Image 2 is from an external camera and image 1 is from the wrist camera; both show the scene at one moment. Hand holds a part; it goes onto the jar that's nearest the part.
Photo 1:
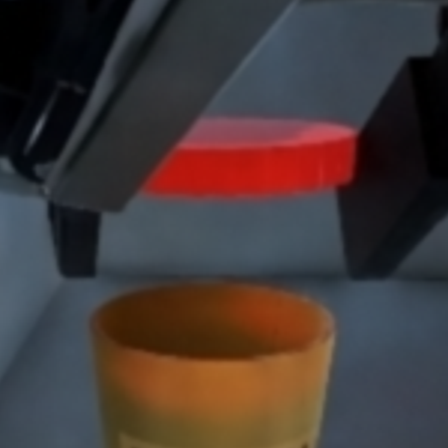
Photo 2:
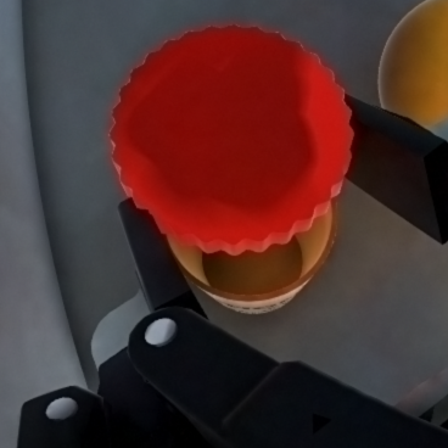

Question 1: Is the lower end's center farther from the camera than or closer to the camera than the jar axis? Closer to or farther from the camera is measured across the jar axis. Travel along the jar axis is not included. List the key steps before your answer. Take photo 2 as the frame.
Photo 2: lower end at (232, 140), jar at (247, 210)
Photo 1: lower end at (212, 173), jar at (209, 317)
Let g be the gap along the axis, d the offset away from photo 2's camera, and s the offset to the right in photo 2
s ≈ -1.8 mm
In photo 2 it looks 14.9 mm out along the axis: 0.31 g + 0.95 d + 0.02 s = 14.9
In photo 1 it looks 26.6 mm out along the axis: 0.95 g + 0.31 d - 0.08 s = 26.6
Solving: g = 25.4 mm, d = 7.4 mm
Answer: Farther

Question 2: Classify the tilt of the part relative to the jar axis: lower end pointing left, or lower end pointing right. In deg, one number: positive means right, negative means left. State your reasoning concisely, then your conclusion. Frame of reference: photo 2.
Lower end at (232, 140)
10 mm back along its center line: (230, 116)
If it were straight, that would be at (229, 118)
The difference has a component of 0.5 px right
At about 5.05 px/mm, that's 0.5 / 5.05 = 0.1 mm
Its upper end leans asin(0.1 / 10) = 1° that way, so its lower end points left
Answer: -1

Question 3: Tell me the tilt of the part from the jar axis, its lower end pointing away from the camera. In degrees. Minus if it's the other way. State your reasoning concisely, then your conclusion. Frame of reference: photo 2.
Lower end at (232, 140)
10 mm back along its center line: (230, 116)
If it were straight, that would be at (229, 118)
The difference has a component of 1.5 px farther from the camera
At about 4.57 px/mm, that's 1.5 / 4.57 = 0.3 mm
Its upper end leans asin(0.3 / 10) = 2° that way, so its lower end points closer to the camera
Answer: -2
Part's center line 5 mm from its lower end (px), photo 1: (213, 146)
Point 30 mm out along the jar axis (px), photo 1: (212, 156)
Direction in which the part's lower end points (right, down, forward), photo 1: [0.03, 0.95, 0.32]
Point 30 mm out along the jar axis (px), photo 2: (243, 163)
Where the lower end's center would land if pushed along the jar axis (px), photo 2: (236, 183)
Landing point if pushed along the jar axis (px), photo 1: (209, 304)
